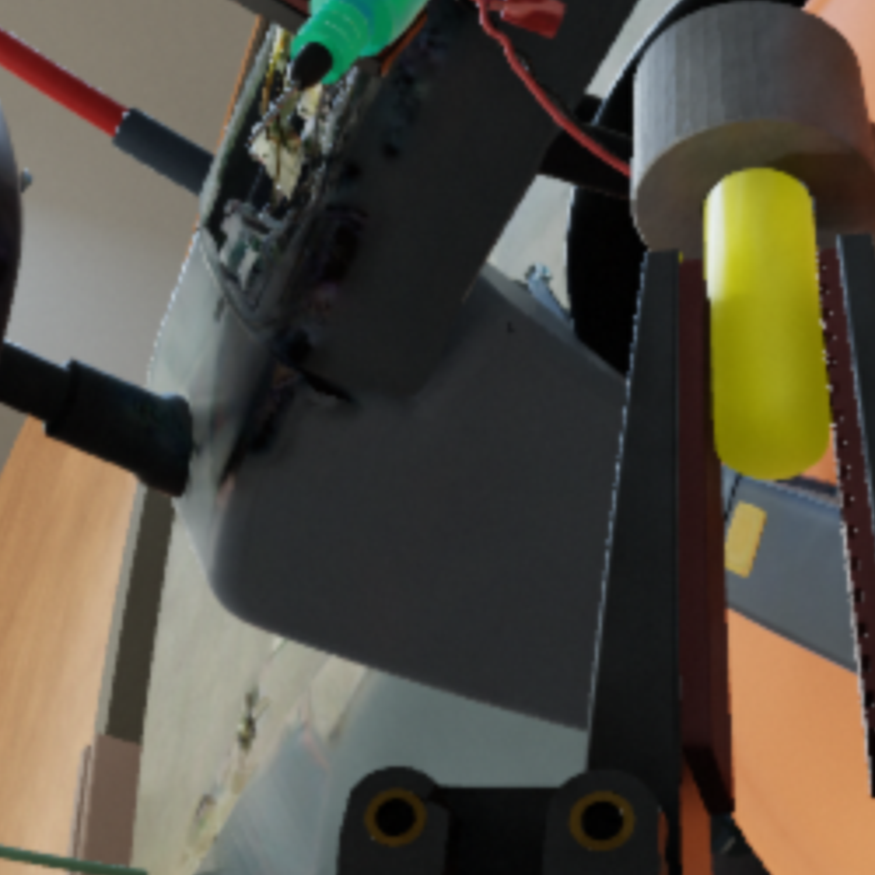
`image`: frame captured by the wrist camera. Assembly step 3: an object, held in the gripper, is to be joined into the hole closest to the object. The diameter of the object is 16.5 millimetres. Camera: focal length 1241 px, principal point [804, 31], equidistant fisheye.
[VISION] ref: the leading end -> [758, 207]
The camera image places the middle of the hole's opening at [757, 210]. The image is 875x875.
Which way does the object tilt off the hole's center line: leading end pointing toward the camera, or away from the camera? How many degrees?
away, 6°
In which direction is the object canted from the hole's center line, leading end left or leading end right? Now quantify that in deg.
right, 1°
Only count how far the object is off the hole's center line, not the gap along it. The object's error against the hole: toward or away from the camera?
Toward
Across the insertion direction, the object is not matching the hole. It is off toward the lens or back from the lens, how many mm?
Toward the lens, 4.9 mm.
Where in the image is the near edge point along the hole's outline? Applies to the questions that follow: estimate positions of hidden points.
[754, 170]
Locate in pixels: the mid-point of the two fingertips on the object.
[766, 318]
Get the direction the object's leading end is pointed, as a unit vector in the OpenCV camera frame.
[-0.07, -0.54, 0.84]
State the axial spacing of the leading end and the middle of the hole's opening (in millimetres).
4.0 mm
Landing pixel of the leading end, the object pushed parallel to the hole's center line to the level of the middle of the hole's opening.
[757, 189]
